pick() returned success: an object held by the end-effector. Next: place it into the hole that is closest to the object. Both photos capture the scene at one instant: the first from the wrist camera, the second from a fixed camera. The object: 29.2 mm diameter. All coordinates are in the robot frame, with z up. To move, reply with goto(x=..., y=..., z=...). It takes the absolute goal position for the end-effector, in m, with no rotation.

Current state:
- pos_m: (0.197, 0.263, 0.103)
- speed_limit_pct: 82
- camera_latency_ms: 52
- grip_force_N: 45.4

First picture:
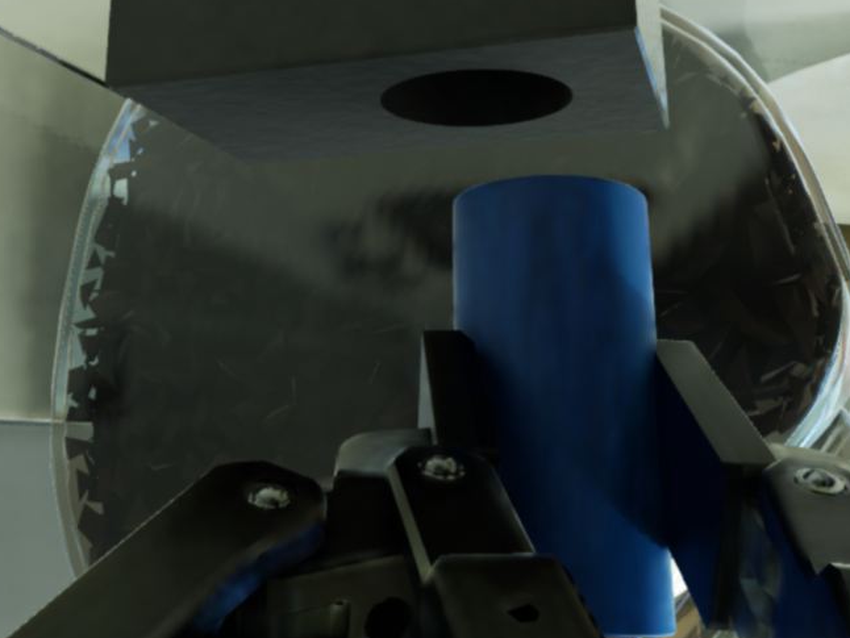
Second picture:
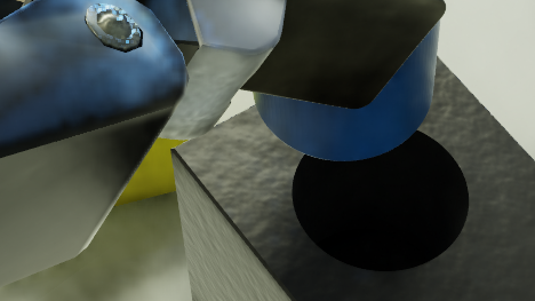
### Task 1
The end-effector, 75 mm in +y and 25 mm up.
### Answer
goto(x=0.197, y=0.338, z=0.128)
